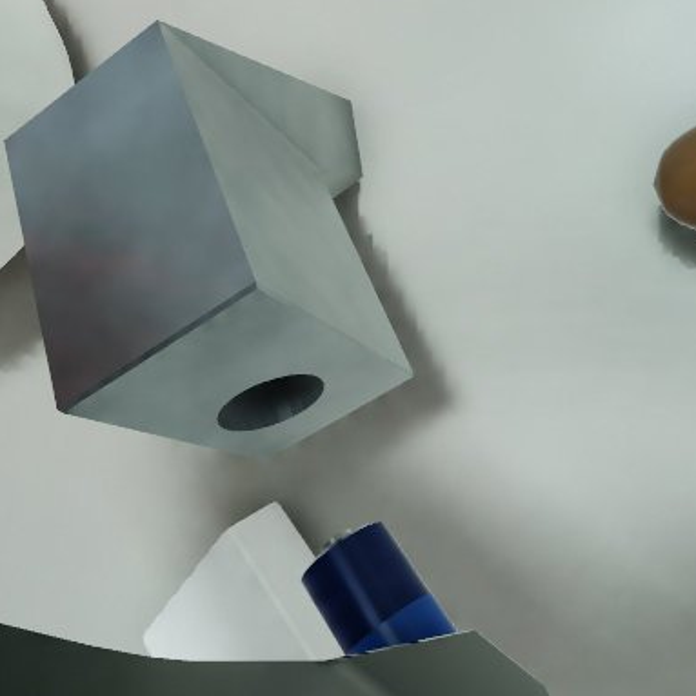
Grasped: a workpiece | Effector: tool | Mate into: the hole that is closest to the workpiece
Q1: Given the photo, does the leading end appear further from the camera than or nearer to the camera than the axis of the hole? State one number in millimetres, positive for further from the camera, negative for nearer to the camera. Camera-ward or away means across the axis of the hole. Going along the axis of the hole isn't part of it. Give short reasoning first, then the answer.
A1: Leading end at [335, 540], hole at [271, 403]
Gap along the axis ≈ 23.1 mm
Pushed straight in, it lands at [283, 398]
Its miss has a component of 0.5 px nearer to the camera
Scale that way ≈ 2.46 px/mm
Offset = 0.5 / 2.46 = 0.2 mm
Answer: -0.2
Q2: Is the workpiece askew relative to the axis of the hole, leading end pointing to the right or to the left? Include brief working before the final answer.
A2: Leading end at [335, 540]
10 mm back along its center line: [375, 603]
If it were straight, that would be at [361, 611]
The difference has a component of 16.3 px to the right
At about 7.35 px/mm, that's 16.3 / 7.35 = 2.2 mm
Its back end leans asin(2.2 / 10) = 13° that way, so its leading end points to the left
Answer: left
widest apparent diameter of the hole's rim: 114 px
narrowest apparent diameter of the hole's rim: 44 px
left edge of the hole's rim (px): [217, 424]
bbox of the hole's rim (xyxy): [216, 374, 324, 431]
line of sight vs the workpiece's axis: 78°
